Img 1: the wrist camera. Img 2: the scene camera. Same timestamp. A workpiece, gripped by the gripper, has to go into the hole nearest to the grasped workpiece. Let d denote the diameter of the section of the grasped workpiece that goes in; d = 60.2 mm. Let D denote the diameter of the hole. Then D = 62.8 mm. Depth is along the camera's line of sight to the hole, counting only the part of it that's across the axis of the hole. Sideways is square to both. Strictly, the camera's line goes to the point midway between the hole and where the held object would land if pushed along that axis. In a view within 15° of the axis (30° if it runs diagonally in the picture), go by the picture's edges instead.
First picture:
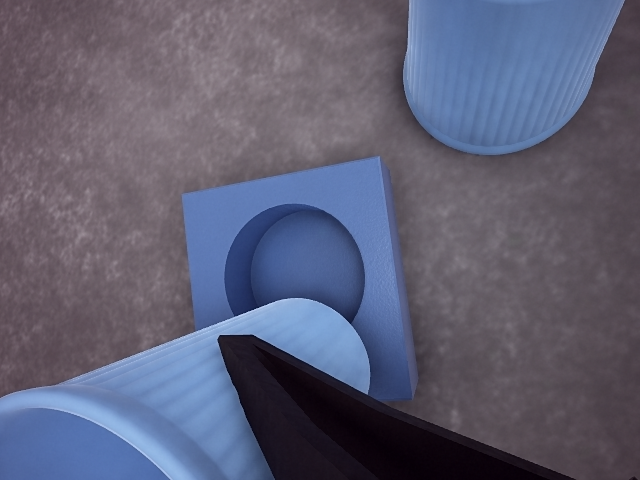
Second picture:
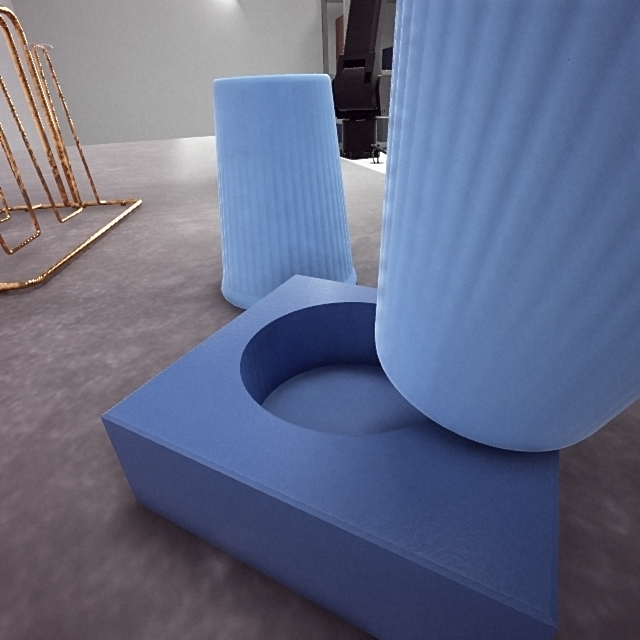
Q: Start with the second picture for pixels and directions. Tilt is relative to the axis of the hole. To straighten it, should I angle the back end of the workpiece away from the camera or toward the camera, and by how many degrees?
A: Away from the camera, 9 degrees

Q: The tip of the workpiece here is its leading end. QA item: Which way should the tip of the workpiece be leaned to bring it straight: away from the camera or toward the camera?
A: The tip should be leaned 9° toward the camera.

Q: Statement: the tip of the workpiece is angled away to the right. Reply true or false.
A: false

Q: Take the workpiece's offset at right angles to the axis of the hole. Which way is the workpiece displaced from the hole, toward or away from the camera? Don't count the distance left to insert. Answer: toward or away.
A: toward

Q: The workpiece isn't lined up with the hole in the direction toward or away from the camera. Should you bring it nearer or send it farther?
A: Farther

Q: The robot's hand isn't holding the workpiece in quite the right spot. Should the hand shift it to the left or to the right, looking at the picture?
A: It should shift it to the left.
